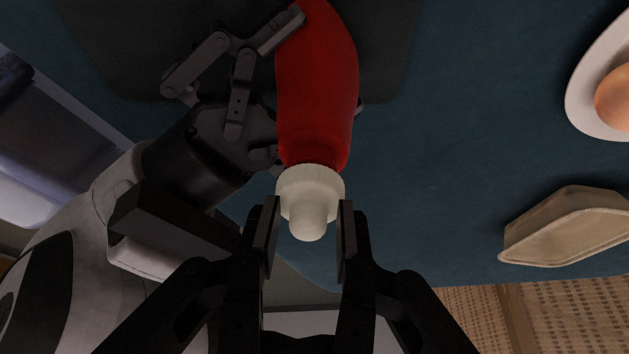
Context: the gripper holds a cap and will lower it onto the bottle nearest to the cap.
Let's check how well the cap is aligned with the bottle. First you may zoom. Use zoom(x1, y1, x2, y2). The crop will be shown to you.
zoom(250, 140, 390, 280)
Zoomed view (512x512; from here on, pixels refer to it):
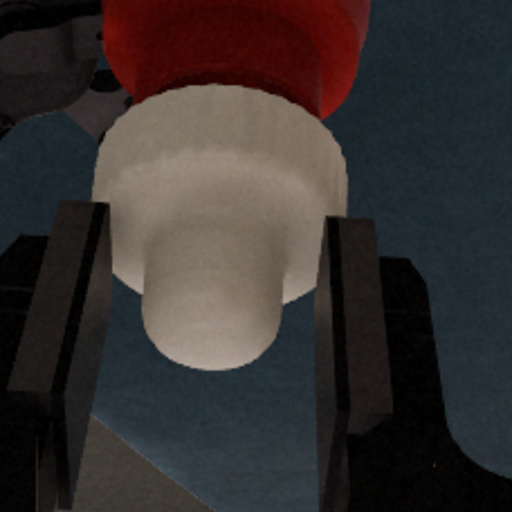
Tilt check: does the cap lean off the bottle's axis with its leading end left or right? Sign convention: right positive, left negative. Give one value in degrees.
0
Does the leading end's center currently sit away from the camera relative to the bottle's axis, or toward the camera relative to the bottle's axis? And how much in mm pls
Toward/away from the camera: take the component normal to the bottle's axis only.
Away, 2 mm
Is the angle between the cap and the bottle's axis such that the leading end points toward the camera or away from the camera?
Away
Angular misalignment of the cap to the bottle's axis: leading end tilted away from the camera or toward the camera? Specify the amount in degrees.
Away, 9°
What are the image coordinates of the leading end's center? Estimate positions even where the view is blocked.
(221, 174)
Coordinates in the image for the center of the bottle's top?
(225, 125)
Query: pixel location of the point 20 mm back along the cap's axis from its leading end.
(214, 277)
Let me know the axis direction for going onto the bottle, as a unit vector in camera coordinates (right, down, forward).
[0.05, -0.81, 0.58]
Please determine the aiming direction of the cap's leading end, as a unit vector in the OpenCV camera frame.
[0.04, -0.71, 0.70]
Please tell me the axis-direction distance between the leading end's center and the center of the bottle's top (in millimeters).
8 mm
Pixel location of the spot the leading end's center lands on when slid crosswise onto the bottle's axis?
(222, 167)
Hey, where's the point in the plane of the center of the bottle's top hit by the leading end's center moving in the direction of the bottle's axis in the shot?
(224, 132)
